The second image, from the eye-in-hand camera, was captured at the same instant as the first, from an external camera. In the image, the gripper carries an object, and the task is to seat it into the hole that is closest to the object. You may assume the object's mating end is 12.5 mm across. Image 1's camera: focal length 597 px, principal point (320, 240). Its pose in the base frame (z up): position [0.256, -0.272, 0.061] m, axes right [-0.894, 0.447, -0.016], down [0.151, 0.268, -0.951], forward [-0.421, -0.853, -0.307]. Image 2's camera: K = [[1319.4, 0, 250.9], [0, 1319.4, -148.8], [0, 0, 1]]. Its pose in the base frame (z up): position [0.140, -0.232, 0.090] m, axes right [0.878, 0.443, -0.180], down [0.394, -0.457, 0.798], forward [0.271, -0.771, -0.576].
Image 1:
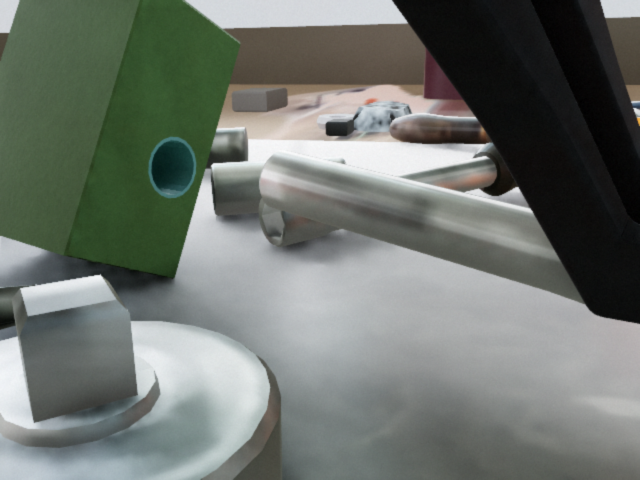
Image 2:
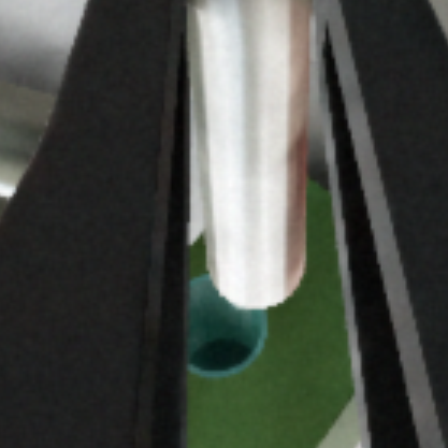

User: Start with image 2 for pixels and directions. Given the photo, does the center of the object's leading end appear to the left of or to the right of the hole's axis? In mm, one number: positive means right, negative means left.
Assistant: 6.5

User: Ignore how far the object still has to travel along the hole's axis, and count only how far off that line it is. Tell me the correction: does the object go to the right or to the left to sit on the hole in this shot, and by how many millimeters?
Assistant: To the left, 6.5 millimeters

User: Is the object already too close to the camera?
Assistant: Yes

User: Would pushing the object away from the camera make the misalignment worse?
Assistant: No

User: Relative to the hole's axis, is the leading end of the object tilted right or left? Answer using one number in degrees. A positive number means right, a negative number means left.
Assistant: -1

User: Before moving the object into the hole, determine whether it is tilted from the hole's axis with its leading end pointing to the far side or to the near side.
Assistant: Near side

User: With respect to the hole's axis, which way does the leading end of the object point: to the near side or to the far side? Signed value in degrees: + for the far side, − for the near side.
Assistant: -6
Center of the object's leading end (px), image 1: (273, 177)
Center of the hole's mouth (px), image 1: (173, 167)
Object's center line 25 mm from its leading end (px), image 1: (374, 204)
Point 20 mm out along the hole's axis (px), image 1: (228, 175)
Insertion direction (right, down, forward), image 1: [-0.81, -0.17, 0.56]
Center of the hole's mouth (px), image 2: (216, 324)
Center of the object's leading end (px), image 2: (256, 266)
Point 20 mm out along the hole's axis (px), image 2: (210, 283)
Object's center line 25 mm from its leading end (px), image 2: (253, 171)
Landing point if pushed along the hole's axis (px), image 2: (260, 354)
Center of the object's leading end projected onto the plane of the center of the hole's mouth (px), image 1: (148, 160)

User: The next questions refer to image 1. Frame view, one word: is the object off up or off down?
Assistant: up

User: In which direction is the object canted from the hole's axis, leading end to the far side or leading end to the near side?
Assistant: Near side

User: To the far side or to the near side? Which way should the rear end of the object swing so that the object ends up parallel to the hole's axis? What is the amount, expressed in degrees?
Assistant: 3° to the near side
